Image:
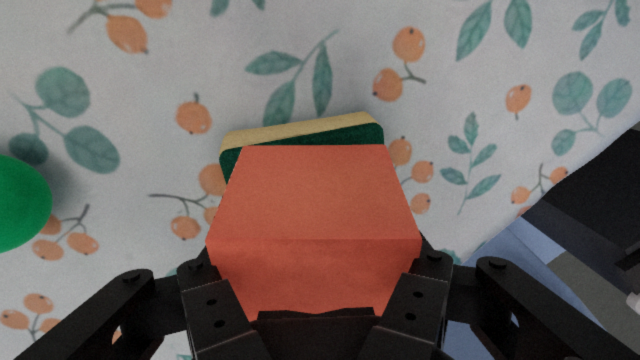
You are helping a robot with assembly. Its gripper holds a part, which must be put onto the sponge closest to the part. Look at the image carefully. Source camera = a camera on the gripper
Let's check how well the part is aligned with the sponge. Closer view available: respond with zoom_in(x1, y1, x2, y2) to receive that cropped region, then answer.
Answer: zoom_in(140, 60, 440, 360)
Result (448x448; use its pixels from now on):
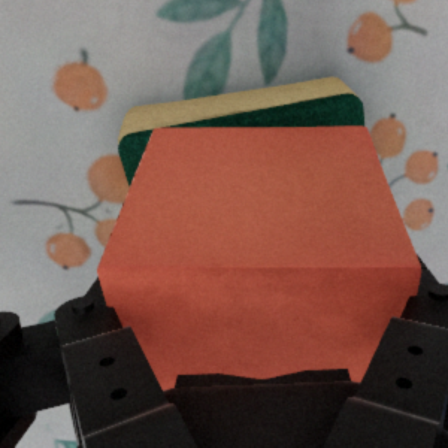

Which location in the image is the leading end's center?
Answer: [262, 208]

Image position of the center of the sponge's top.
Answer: [253, 187]

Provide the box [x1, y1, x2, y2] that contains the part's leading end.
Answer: [152, 123, 369, 278]

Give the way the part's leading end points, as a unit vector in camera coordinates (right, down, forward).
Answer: [-0.03, -0.54, 0.84]

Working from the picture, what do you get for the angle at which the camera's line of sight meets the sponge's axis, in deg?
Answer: 26°

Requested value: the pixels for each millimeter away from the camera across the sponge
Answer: 2.0

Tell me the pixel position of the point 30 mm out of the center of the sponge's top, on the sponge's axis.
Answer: [261, 220]

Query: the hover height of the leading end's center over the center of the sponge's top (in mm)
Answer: 36.1 mm

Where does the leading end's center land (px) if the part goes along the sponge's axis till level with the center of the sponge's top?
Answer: [253, 170]

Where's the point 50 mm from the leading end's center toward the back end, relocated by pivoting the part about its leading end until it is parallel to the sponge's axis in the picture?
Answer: [283, 293]

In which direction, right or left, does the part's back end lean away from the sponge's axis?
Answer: left

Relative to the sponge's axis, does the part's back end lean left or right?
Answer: left

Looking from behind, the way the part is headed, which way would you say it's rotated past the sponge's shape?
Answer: Clockwise.

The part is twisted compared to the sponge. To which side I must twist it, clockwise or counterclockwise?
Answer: Counterclockwise

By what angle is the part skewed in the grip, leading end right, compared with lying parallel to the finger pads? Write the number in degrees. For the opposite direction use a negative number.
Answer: 0

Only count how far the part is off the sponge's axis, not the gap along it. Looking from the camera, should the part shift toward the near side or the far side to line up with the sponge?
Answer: Far side

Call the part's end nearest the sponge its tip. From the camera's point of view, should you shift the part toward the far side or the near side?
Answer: The far side

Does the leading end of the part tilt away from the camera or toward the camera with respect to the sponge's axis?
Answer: toward

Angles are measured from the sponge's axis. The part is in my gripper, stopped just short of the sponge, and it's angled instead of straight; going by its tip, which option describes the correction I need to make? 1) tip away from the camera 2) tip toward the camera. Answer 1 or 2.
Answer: 1
